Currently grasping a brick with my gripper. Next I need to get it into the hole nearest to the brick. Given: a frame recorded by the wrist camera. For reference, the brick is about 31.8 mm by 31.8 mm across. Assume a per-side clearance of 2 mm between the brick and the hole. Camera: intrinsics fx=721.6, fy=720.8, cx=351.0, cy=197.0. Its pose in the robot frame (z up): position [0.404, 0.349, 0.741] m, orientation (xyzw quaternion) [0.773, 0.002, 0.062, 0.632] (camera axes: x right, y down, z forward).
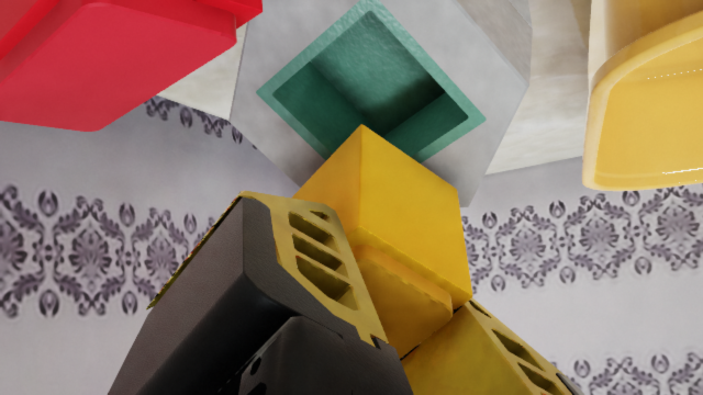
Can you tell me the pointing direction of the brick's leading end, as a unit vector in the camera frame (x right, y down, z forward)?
[0.02, -0.61, 0.79]

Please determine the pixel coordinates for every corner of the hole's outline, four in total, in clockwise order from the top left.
[271, 94], [370, 9], [469, 117], [366, 186]

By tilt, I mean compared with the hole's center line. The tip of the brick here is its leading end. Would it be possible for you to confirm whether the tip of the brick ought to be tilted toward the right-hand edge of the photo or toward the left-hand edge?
It ought to be tilted toward the right-hand edge.

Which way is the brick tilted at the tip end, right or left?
Left

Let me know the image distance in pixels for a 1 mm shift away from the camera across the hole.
3.4

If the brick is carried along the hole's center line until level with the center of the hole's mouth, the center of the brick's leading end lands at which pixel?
[376, 180]

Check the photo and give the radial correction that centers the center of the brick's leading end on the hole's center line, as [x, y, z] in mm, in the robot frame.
[-2.5, 16.6, -15.5]

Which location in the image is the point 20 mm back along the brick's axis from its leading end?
[370, 247]

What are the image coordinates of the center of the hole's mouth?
[368, 105]

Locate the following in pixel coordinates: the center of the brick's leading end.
[371, 196]

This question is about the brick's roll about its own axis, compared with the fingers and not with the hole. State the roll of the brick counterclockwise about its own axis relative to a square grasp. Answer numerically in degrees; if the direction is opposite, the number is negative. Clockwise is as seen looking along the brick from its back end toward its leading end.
-2

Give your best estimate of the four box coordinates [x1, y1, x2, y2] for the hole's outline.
[271, 9, 469, 186]

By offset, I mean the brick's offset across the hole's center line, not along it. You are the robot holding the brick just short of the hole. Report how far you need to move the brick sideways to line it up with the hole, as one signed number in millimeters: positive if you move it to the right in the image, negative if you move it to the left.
-9 mm

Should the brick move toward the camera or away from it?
toward

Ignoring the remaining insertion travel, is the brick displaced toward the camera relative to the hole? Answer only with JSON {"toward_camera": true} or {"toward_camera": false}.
{"toward_camera": false}

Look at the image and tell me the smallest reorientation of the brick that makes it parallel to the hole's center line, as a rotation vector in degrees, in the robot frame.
[0, -8, 7]

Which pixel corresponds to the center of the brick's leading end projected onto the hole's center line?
[362, 120]

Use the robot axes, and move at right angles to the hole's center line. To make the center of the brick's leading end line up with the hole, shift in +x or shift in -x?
-x

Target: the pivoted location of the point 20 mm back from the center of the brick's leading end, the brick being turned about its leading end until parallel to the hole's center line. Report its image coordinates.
[354, 245]

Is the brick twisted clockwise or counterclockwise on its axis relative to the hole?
Counterclockwise

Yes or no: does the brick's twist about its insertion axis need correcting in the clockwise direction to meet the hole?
Yes
